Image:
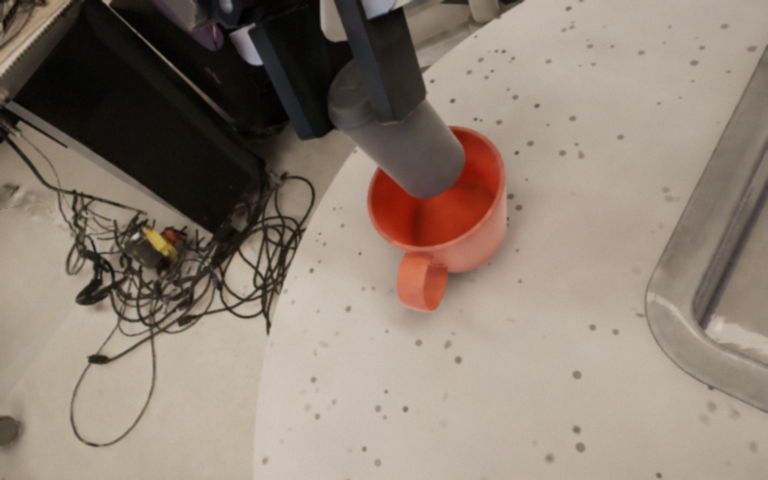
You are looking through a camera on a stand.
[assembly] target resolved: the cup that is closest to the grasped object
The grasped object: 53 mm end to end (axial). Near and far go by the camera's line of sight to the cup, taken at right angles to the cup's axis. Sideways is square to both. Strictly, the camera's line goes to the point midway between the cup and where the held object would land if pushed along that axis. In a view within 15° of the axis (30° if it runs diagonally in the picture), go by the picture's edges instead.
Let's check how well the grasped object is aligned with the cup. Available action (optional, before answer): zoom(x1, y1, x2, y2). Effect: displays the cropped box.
zoom(330, 0, 620, 290)
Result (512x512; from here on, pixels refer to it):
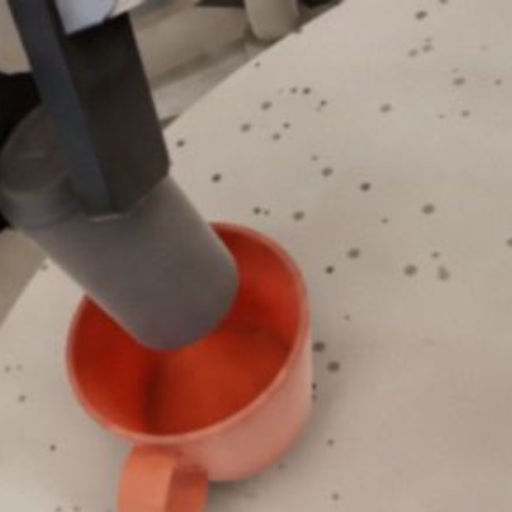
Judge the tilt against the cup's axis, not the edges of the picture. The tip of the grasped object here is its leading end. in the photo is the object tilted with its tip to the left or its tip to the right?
right
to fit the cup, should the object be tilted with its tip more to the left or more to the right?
left
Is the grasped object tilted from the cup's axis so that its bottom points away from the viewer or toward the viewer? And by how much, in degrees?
Toward, 4 degrees
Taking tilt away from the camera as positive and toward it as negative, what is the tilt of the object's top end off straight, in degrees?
+4°
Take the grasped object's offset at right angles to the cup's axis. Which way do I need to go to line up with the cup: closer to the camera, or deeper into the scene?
Closer to the camera.
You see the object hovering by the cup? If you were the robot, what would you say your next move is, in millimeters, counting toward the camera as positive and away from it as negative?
+3.2 mm
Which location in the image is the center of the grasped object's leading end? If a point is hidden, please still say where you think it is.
(184, 299)
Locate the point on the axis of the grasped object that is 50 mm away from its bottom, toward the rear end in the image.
(55, 157)
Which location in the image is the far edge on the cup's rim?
(134, 250)
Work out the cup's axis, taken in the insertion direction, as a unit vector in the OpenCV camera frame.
[0.40, 0.41, 0.82]
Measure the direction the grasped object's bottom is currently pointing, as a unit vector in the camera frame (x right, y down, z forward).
[0.54, 0.39, 0.75]
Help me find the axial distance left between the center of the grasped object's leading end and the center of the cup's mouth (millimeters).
3.3 mm
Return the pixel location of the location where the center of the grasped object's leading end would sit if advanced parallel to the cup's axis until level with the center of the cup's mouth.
(189, 307)
